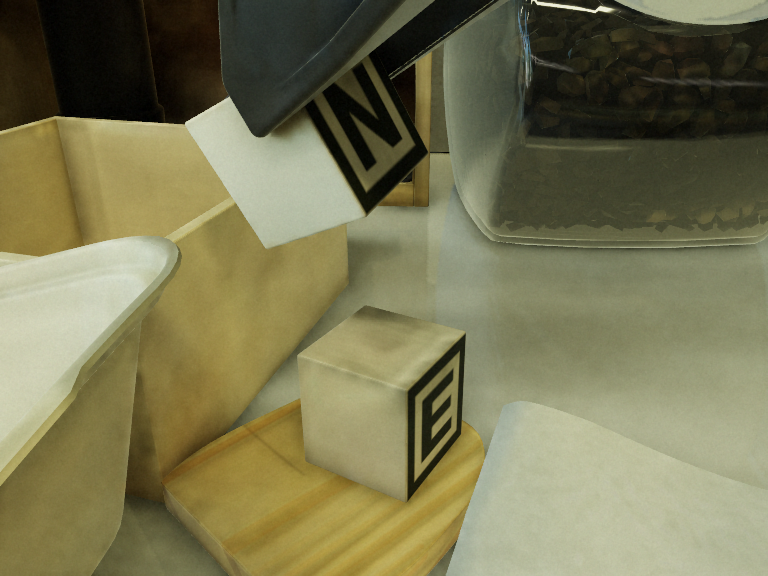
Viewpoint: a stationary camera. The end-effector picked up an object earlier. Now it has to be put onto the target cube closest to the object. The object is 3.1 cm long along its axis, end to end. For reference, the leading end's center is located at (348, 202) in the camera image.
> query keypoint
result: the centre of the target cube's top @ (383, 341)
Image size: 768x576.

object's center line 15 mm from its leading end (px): (313, 140)
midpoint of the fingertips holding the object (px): (291, 91)
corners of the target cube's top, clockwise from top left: (295, 353), (365, 302), (467, 330), (407, 391)
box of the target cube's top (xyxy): [295, 302, 467, 391]
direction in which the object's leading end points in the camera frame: [0.47, 0.81, 0.34]
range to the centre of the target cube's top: 15.7 cm

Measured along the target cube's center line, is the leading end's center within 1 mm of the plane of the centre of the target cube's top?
no
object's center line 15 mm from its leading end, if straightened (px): (346, 132)
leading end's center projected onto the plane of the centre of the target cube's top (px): (352, 335)
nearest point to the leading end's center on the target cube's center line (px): (382, 206)

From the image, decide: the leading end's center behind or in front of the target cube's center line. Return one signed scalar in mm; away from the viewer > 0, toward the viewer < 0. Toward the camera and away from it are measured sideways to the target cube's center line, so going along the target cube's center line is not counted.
3.2

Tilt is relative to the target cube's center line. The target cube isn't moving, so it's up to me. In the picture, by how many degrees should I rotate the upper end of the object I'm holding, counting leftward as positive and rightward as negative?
-27.8°

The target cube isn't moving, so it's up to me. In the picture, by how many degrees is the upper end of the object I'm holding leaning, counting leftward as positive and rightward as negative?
27.8°

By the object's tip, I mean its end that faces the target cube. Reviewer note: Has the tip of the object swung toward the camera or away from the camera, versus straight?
The tip has swung 4.0° toward the camera.

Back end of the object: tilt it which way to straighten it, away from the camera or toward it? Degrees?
Toward the camera, 4.0°
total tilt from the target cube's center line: 28.0°
